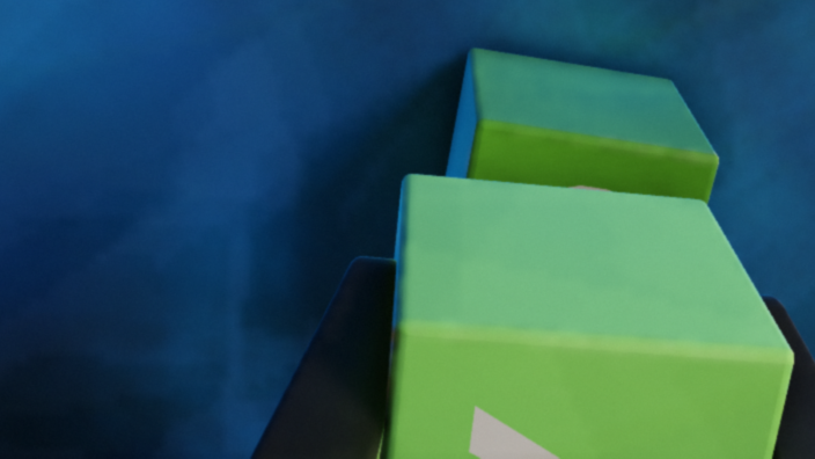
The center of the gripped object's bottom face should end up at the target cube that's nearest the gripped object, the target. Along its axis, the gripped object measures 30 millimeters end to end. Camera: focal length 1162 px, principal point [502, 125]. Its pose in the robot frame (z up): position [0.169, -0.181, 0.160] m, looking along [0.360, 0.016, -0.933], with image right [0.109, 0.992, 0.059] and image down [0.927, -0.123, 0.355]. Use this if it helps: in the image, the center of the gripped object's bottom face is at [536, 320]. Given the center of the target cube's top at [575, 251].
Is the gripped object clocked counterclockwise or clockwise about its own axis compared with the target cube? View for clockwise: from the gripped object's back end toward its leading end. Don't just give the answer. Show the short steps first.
Across its leading end, its midline runs from [388, 309] to [681, 332]
Matched to the target cube, that would run from [389, 301] to [679, 340]
So it's rolled about 4° counterclockwise
Answer: counterclockwise
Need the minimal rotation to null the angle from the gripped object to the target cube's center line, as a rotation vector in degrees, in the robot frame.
[0, 2, 0]
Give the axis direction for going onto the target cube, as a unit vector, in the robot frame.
[0.00, 0.00, -1.00]
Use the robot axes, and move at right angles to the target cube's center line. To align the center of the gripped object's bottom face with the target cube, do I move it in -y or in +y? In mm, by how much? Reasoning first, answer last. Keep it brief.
Move right ≈ 5.8 mm, along [-0.10, 1.00, 0.00]
Move away from the camera ≈ 6.3 mm, along [1.00, 0.10, 0.00]
y: 5.8 × 1.0 + 6.3 × 0.1 = 6.4 mm
Answer: +y, 6.4 mm
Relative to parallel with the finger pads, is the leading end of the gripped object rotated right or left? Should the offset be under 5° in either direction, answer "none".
none
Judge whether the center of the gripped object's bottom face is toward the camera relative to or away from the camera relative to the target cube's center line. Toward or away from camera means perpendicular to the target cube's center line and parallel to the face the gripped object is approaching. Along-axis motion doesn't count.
toward
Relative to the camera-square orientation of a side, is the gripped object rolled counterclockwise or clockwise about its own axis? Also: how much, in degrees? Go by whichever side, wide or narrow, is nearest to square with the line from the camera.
clockwise, 17°
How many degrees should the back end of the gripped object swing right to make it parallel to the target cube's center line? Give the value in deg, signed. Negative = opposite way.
-1
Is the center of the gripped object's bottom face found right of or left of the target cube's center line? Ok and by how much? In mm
left, 5.8 mm
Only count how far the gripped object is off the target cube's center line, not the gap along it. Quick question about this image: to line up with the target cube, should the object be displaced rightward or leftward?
It should be displaced rightward.
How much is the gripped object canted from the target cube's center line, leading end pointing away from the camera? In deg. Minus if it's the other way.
2
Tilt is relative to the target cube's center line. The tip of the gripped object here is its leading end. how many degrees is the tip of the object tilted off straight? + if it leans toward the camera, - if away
-2°
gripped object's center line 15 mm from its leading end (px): [552, 403]
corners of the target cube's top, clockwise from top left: [476, 119], [723, 157], [665, 371], [434, 340]
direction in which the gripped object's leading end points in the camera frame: [-0.06, -0.33, 0.94]
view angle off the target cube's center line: 28°
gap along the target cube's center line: 24.8 mm
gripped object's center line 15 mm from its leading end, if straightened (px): [551, 407]
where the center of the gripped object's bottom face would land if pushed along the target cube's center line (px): [519, 215]
